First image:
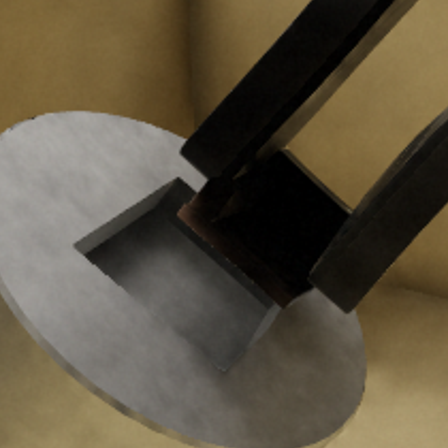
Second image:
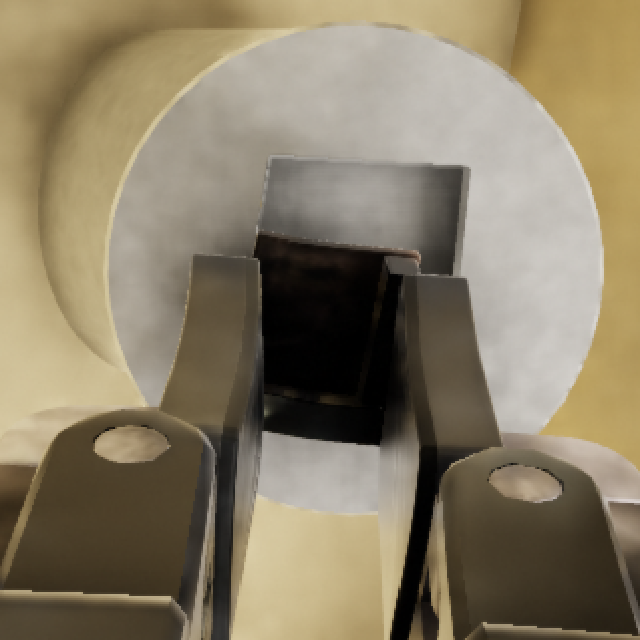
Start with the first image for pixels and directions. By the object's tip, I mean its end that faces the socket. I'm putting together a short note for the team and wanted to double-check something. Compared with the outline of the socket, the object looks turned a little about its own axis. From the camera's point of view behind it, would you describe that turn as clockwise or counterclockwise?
Clockwise

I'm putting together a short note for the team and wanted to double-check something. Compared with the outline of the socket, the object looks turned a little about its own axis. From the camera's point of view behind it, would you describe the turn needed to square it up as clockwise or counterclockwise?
Counterclockwise

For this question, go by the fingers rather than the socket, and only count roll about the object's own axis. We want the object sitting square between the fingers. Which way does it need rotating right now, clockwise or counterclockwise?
It needs rotating counterclockwise, by 5.4°.

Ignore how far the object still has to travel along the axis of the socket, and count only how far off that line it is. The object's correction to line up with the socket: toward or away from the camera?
Toward

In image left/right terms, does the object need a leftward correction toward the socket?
Yes

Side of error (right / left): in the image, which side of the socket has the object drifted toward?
Right

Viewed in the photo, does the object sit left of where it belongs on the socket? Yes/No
No

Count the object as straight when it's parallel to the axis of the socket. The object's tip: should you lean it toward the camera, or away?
away
